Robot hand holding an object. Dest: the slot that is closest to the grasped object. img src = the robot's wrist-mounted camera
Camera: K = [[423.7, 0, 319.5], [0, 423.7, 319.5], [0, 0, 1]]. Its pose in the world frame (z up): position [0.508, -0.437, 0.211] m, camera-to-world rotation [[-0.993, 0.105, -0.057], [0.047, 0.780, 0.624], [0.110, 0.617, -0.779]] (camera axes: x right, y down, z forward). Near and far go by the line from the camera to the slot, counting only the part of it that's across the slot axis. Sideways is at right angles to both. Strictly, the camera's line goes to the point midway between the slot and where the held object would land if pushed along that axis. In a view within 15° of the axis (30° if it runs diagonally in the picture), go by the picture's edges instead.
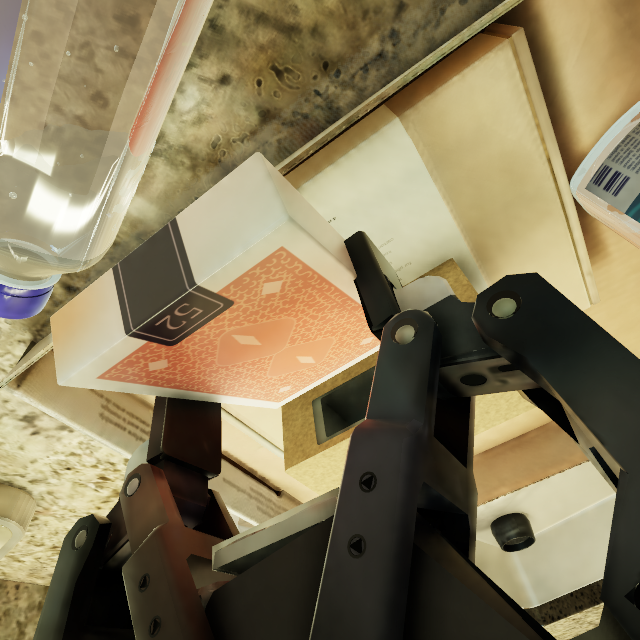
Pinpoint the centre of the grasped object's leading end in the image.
[333, 351]
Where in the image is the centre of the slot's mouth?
[387, 382]
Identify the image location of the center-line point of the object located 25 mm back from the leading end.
[303, 338]
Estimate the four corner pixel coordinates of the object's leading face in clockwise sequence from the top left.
[262, 370], [394, 289], [416, 330], [276, 409]
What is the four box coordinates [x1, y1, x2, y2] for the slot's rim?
[320, 327, 469, 438]
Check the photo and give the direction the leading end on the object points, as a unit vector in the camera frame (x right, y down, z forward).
[0.45, 0.24, 0.86]
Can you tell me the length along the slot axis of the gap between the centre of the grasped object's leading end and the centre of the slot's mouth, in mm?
35.1
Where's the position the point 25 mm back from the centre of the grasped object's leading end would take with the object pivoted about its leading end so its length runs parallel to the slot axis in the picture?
[296, 313]
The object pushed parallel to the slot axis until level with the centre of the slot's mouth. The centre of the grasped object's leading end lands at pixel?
[376, 396]
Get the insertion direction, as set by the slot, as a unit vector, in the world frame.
[-0.53, 0.85, 0.00]
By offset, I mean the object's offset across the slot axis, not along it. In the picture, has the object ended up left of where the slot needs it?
Yes
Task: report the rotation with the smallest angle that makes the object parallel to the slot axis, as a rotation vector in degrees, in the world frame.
[24, 15, 0]
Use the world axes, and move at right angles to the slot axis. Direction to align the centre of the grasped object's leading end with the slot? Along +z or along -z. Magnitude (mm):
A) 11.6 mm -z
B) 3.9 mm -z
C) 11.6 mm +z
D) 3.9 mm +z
B
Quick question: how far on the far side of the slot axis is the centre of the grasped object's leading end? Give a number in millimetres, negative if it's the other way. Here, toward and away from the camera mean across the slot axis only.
-1.3
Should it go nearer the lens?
No
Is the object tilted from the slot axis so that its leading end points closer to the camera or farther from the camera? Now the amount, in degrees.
26 degrees farther
